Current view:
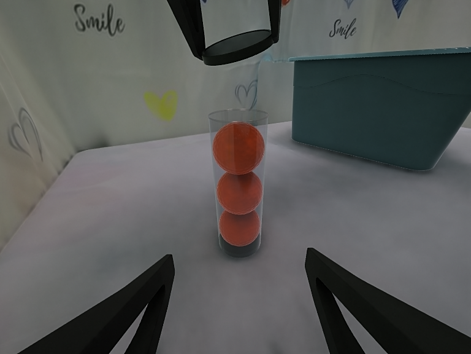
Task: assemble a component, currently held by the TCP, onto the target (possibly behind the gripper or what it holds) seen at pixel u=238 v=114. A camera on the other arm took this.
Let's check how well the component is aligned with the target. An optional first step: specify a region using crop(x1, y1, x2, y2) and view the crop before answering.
crop(170, 0, 330, 160)
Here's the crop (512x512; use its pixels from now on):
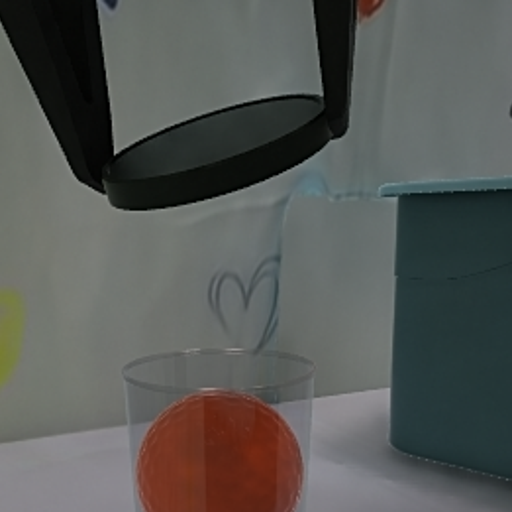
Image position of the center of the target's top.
[218, 365]
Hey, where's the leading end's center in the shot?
[216, 163]
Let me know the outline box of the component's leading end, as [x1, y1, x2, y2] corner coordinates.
[108, 122, 332, 210]
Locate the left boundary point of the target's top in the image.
[121, 367]
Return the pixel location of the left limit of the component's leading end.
[109, 195]
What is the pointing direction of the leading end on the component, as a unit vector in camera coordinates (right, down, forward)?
[0.25, 0.68, 0.69]
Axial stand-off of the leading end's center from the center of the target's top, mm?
40.3 mm
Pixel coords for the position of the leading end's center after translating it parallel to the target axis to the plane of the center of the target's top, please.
[219, 365]
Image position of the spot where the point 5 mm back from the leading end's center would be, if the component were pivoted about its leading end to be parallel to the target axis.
[216, 133]
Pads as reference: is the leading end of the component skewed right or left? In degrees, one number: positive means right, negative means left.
-0.9
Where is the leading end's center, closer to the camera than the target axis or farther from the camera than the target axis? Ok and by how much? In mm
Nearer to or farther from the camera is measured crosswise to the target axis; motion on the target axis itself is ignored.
Can't tell exactly from this view: somewhere between 2.0 mm closer and 8.0 mm farther. I'd look again from closer, or from another side.
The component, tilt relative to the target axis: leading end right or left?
Right
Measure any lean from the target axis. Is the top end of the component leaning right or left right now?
Left
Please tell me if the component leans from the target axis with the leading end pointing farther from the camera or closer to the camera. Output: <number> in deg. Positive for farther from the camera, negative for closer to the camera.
16.0
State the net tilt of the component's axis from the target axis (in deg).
20.6°
